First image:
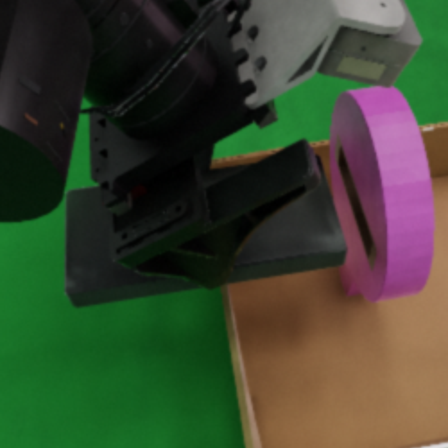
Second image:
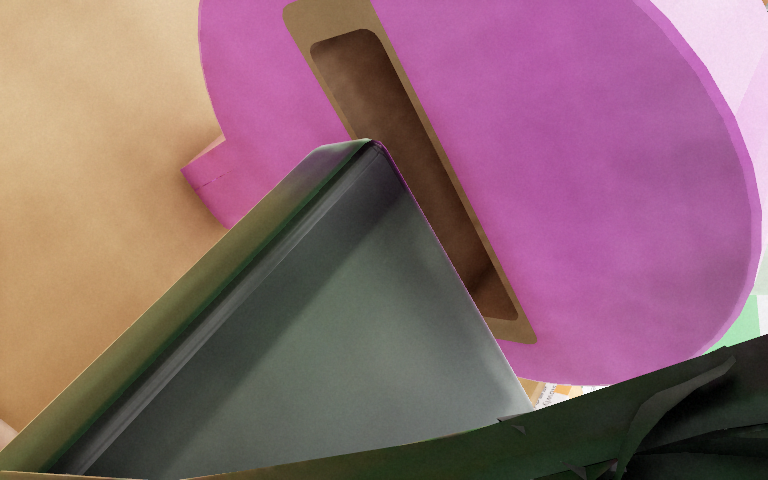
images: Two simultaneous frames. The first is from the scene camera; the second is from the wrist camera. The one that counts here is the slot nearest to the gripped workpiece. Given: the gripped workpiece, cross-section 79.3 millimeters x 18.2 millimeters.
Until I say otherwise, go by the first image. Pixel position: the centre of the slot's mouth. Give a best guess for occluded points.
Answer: (354, 199)
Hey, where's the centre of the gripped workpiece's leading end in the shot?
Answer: (332, 207)
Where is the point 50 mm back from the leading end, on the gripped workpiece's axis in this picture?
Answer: (253, 219)
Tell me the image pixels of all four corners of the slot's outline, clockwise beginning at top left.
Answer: (340, 142), (372, 241), (368, 260), (337, 163)
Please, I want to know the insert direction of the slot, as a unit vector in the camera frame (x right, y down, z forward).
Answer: [0.98, -0.17, 0.07]
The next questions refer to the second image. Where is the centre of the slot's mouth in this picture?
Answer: (423, 196)
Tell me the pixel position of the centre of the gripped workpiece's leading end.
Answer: (441, 288)
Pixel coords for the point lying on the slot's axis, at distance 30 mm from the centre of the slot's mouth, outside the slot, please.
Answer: (349, 289)
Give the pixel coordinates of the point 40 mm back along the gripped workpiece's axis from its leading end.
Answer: (329, 446)
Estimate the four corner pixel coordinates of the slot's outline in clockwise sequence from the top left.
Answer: (304, 45), (372, 25), (522, 322), (457, 312)
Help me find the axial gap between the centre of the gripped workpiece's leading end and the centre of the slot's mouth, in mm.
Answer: 17.4 mm
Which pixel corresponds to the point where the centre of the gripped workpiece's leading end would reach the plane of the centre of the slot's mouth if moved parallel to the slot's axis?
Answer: (478, 234)
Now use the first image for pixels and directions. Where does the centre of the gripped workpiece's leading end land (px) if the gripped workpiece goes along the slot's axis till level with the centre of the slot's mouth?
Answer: (360, 202)
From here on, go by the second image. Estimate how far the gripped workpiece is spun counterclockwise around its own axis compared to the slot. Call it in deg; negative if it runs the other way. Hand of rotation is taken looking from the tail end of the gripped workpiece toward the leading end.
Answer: 2
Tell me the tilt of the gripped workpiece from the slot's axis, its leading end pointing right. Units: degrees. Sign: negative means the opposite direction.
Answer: 0
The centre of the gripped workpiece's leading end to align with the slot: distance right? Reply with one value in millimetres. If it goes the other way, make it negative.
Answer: -15.2
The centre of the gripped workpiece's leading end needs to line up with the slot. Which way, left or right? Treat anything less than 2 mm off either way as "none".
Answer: left
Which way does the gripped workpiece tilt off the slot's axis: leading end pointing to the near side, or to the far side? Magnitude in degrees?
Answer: 0 degrees
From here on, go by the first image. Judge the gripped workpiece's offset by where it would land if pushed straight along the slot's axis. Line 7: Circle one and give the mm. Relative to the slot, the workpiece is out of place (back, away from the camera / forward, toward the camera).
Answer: Forward, toward the camera, 15.0 mm
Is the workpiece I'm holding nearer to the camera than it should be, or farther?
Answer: It's nearer than it should be.
